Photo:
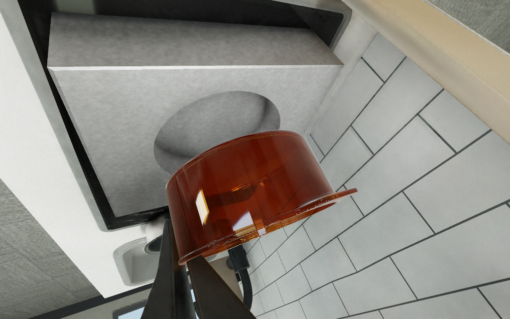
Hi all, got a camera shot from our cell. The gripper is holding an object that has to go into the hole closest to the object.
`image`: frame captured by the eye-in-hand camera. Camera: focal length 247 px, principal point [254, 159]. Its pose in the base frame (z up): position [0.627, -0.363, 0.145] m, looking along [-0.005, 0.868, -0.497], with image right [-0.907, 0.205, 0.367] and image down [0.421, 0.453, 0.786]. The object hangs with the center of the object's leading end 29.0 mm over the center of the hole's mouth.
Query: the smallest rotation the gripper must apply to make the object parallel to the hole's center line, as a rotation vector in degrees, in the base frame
[12, -3, 0]

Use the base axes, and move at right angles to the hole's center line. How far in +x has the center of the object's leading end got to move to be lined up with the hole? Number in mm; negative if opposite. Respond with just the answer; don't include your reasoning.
5

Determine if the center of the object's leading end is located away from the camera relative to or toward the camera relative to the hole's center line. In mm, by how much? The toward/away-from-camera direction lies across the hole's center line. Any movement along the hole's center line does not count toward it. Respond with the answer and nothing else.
Toward, 13 mm

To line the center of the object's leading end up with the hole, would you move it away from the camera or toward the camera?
Away

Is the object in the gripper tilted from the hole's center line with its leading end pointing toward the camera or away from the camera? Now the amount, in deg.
Toward, 12°

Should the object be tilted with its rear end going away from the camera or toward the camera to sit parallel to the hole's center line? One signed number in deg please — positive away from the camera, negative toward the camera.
-12

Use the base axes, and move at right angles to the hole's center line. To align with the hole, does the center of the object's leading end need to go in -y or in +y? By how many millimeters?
+y, 13 mm

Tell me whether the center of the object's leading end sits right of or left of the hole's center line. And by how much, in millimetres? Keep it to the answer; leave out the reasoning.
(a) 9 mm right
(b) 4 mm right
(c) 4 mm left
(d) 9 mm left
b

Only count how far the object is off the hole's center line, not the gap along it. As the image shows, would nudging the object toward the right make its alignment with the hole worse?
Yes

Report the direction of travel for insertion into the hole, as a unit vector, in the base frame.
[0.00, 0.00, -1.00]

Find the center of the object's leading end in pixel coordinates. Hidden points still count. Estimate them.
[237, 166]

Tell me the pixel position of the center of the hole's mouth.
[221, 142]

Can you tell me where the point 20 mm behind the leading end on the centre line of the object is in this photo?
[250, 199]

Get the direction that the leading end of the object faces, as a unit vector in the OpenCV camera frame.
[-0.36, -0.88, 0.31]

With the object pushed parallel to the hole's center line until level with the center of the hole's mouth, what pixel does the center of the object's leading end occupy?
[222, 128]

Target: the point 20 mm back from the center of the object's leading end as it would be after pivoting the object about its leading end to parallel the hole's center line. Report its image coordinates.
[250, 196]
